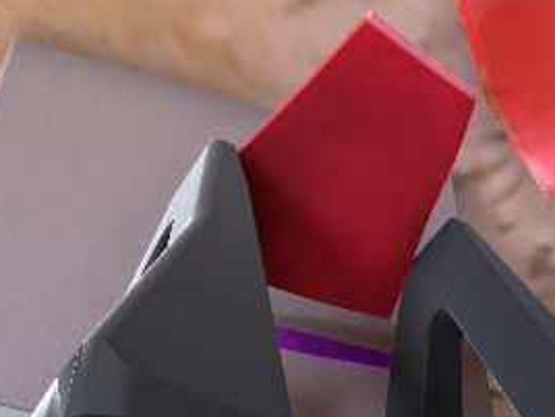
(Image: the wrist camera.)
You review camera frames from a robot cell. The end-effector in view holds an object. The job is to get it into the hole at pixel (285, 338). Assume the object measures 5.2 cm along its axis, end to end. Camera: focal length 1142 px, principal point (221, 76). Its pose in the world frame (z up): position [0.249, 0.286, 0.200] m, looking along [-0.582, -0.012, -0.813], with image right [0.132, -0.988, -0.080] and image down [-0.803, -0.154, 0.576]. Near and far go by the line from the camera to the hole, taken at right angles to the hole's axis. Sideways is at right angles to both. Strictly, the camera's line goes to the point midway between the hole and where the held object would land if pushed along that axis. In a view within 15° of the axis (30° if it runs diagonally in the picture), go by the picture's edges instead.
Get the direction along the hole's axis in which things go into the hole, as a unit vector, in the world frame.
[-0.99, 0.16, 0.00]
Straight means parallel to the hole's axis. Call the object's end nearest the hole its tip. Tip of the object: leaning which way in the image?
Left
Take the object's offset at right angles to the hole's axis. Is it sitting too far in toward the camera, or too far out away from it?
Too far in toward the camera
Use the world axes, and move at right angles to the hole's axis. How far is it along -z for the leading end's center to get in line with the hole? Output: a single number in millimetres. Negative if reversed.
3
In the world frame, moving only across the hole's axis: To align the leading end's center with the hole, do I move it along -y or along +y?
-y
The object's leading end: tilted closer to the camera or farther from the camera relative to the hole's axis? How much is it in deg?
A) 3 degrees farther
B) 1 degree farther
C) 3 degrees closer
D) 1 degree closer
C
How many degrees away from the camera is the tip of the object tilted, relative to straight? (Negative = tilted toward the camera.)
-3°
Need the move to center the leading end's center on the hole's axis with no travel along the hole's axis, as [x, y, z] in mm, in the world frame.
[-1.2, -7.2, -3.3]
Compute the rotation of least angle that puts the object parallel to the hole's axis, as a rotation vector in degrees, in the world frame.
[0, -2, 6]
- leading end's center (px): (271, 285)
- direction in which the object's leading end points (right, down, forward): [-0.39, 0.75, 0.53]
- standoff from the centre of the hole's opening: 15 mm
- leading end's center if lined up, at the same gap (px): (314, 282)
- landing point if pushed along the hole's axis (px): (244, 342)
